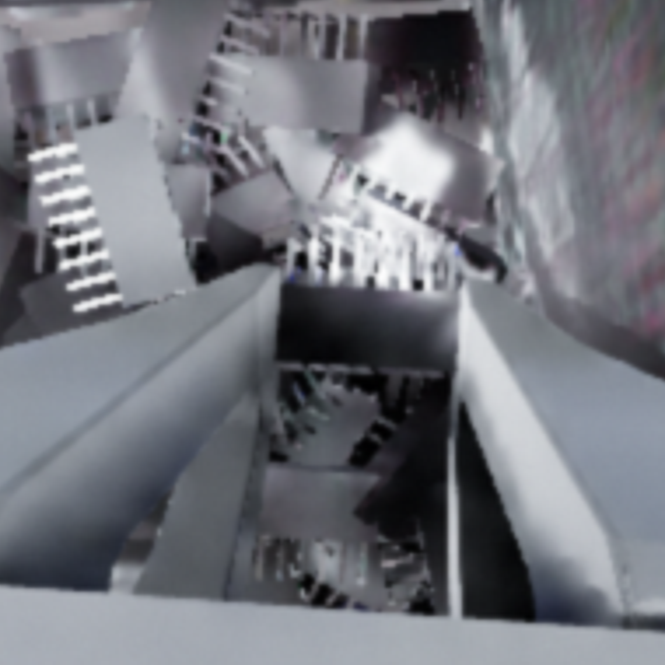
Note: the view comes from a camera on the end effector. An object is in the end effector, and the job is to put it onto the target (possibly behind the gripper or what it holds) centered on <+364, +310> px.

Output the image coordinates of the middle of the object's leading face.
[372, 311]
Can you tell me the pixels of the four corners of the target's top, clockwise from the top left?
[279, 267], [453, 280], [447, 353], [274, 341]
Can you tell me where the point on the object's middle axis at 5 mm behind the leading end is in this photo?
[365, 301]
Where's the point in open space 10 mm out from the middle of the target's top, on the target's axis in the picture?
[371, 312]
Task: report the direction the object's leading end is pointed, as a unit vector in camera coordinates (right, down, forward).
[0.15, 0.16, 0.98]
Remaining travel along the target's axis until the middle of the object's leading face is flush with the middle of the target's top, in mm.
Hard to tell when looking along the axis: about 1 to 15 mm. A side view would help.
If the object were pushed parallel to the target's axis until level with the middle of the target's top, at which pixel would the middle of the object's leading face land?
[365, 309]
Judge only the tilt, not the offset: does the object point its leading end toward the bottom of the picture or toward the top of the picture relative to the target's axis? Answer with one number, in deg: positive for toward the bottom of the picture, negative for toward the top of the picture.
13
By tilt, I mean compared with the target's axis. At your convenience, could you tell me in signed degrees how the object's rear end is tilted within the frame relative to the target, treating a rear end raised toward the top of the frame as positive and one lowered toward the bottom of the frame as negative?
+13°
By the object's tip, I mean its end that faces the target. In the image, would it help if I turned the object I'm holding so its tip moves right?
No
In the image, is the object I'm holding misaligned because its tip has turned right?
Yes
